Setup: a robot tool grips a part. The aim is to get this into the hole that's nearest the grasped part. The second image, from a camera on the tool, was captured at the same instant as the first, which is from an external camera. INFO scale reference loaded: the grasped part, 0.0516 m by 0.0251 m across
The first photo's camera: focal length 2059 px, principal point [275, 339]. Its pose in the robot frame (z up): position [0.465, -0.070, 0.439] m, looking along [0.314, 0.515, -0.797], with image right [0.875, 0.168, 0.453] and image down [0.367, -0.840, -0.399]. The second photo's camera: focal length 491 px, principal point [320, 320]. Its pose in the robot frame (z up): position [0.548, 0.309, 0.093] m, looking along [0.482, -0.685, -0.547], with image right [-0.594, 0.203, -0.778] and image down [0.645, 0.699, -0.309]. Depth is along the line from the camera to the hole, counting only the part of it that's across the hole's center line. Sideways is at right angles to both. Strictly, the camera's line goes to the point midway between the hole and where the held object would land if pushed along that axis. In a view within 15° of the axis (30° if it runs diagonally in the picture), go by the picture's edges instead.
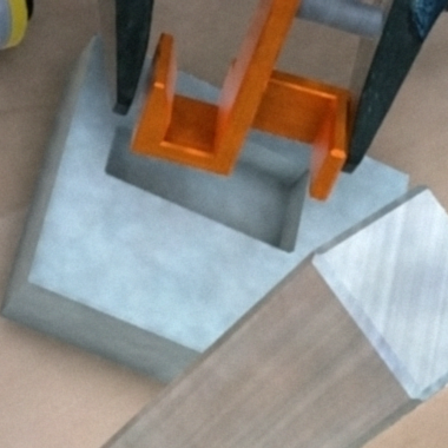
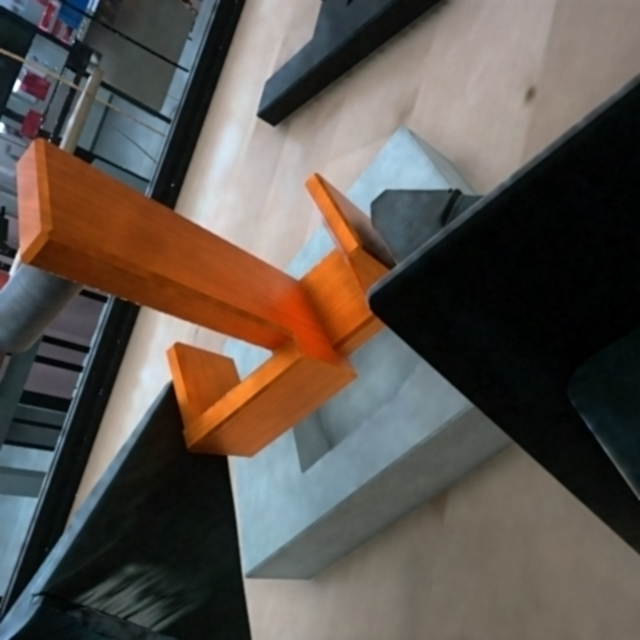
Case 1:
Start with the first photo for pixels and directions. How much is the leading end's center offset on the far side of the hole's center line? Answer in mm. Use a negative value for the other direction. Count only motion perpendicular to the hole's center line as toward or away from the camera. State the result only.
0
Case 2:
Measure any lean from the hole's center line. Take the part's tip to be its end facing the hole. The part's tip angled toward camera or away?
toward
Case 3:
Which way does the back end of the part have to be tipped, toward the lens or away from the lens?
Toward the lens
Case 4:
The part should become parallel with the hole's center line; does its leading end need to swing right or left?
Left
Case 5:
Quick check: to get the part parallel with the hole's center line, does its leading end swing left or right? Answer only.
Left
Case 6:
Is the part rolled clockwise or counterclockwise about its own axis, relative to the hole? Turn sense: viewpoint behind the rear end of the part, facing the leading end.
Counterclockwise
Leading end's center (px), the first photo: [232, 145]
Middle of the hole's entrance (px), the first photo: [210, 170]
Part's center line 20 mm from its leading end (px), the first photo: [254, 89]
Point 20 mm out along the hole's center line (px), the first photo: [244, 133]
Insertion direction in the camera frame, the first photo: [-0.45, 0.40, 0.80]
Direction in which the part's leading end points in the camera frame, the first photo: [-0.29, 0.63, 0.72]
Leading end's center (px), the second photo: [315, 345]
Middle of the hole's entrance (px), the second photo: [359, 359]
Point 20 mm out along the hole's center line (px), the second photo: [288, 334]
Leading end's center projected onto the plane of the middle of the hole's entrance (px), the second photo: [360, 361]
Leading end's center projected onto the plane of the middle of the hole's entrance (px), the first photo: [210, 169]
